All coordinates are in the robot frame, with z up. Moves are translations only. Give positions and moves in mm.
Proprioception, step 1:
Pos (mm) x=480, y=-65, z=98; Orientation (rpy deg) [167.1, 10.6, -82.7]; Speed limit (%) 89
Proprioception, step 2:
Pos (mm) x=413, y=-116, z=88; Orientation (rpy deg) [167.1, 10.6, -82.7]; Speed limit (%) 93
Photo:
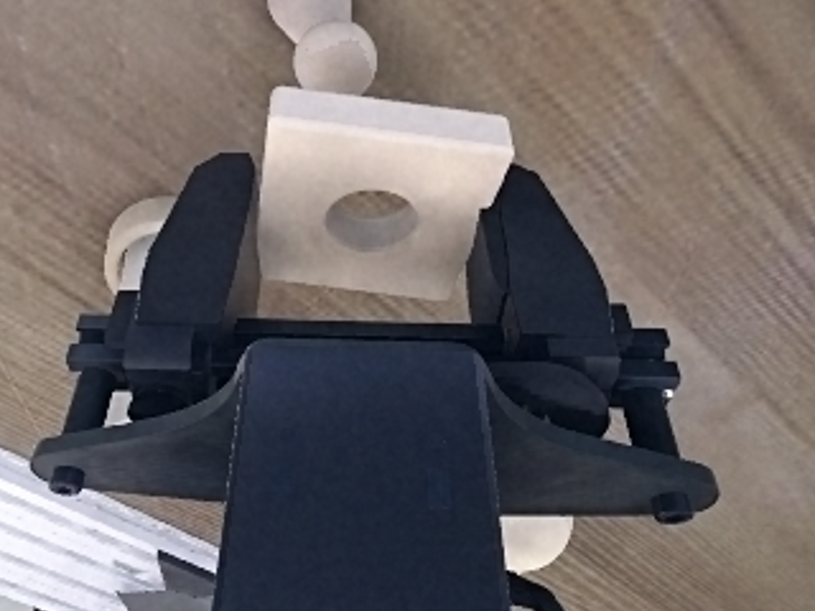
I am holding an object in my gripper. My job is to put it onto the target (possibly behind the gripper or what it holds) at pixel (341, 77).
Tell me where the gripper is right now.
x=413, y=-116, z=88

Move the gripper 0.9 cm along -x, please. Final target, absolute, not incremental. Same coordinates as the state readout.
x=404, y=-116, z=88
